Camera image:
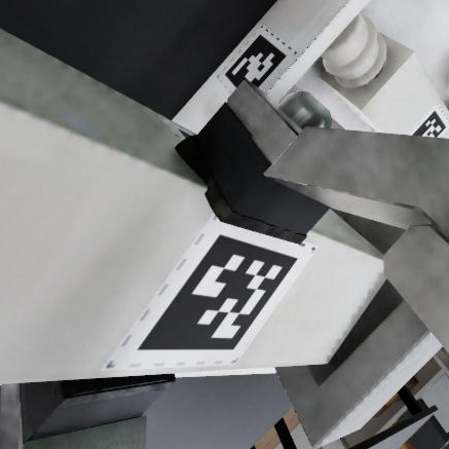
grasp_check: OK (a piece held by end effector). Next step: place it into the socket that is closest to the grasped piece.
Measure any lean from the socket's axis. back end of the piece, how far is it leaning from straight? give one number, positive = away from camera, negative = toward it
+1.7°

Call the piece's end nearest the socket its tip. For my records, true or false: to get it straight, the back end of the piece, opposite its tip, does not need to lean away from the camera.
True

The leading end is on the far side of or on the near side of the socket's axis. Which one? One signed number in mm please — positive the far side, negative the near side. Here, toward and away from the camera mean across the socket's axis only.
-0.6

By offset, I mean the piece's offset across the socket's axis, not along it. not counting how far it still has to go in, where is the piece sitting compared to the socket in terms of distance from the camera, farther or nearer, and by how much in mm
nearer, 0.6 mm

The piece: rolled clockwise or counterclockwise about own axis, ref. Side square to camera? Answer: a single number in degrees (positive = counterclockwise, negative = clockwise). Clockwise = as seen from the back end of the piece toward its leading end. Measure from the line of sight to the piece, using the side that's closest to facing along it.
-27.5

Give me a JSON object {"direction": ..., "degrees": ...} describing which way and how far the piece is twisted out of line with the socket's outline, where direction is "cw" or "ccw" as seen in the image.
{"direction": "ccw", "degrees": 8.8}

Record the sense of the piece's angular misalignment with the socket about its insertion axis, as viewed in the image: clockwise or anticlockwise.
anticlockwise

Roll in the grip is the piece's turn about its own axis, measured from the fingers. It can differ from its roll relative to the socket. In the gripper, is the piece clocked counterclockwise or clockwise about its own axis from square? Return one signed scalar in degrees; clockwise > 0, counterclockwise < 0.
-8.4

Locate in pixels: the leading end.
[324, 273]

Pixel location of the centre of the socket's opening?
[325, 284]

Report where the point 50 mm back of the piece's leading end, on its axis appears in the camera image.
[184, 235]

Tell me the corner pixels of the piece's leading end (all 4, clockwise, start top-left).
[321, 200], [396, 265], [327, 364], [264, 280]

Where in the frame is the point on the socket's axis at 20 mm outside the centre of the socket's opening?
[285, 276]

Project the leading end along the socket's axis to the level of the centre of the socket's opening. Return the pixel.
[329, 275]

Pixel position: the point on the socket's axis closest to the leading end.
[320, 283]
